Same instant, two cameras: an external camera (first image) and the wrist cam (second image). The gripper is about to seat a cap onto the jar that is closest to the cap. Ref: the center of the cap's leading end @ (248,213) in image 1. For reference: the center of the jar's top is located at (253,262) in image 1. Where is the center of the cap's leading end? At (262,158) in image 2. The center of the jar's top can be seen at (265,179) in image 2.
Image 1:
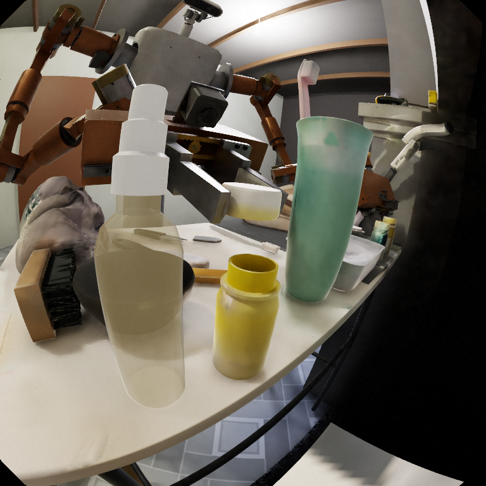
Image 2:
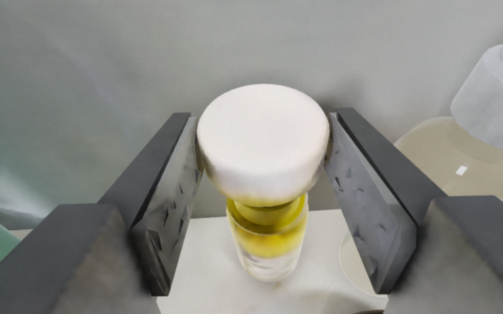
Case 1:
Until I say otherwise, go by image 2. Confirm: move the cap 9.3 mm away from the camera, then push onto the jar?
Not yet. Tilt the cap's back end 2° towards the camera, pivoting on its bottom. Then make that move, and guide it straight on.
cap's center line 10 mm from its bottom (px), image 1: (251,194)
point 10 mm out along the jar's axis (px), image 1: (256,244)
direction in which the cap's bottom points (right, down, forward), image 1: [-0.13, 0.94, 0.33]
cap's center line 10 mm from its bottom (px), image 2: (262,131)
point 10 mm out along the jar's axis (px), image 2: (265,162)
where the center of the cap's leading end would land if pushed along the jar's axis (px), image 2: (265,202)
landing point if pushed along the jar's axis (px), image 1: (242,256)
